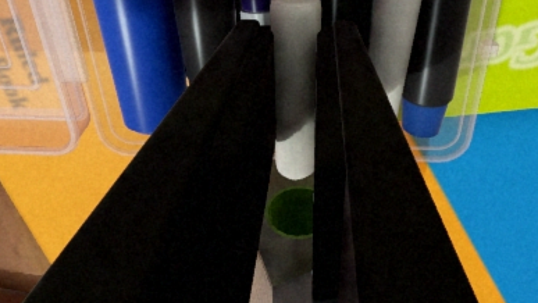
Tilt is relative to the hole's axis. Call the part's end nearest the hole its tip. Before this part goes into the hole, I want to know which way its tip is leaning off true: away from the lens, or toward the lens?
Toward the lens
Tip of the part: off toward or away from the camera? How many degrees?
Toward, 3.7°
